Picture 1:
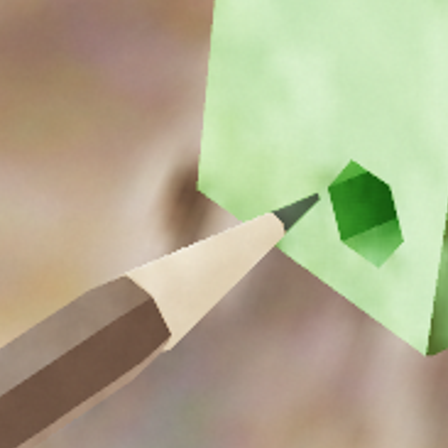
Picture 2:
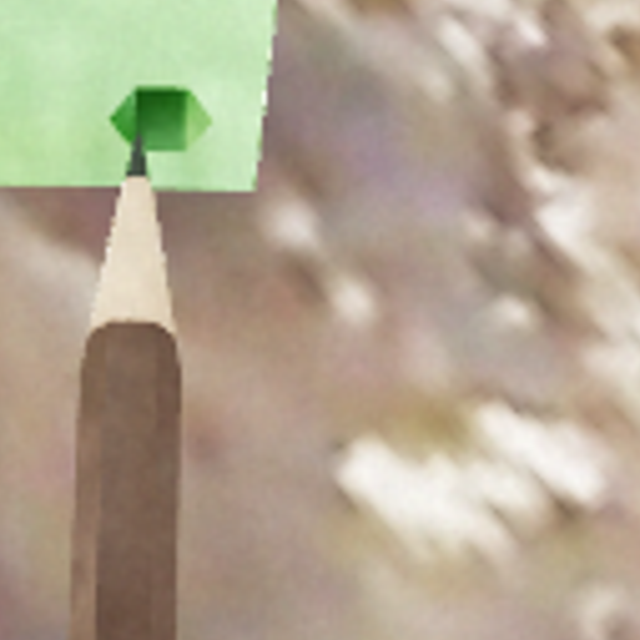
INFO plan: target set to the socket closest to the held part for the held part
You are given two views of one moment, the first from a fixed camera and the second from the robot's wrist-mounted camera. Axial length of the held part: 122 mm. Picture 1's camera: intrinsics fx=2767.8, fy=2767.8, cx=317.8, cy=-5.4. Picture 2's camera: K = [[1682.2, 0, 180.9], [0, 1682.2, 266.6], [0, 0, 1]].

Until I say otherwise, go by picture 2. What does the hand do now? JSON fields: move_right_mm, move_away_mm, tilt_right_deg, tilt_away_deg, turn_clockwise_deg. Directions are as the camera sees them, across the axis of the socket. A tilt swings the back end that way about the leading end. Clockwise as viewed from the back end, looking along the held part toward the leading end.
{"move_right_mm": 1.7, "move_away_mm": 1.8, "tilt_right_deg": 1, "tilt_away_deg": -15, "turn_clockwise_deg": 0}
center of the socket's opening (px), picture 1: [365, 214]
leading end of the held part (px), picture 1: [317, 196]
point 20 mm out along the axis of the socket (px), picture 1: [151, 305]
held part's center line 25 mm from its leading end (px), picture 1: [40, 382]
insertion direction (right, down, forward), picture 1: [0.74, -0.26, 0.62]
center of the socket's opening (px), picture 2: [161, 120]
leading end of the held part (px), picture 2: [138, 135]
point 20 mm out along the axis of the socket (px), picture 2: [160, 328]
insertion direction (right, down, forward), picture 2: [-0.01, -0.78, 0.62]
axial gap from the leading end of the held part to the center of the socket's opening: 3.3 mm
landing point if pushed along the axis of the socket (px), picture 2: [138, 103]
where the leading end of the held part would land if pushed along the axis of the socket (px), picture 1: [351, 182]
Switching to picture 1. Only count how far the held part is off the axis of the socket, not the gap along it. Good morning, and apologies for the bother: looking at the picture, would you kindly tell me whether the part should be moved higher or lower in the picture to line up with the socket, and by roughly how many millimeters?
Lower, by 2.5 mm
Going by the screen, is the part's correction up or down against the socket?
The correction is down on the screen.
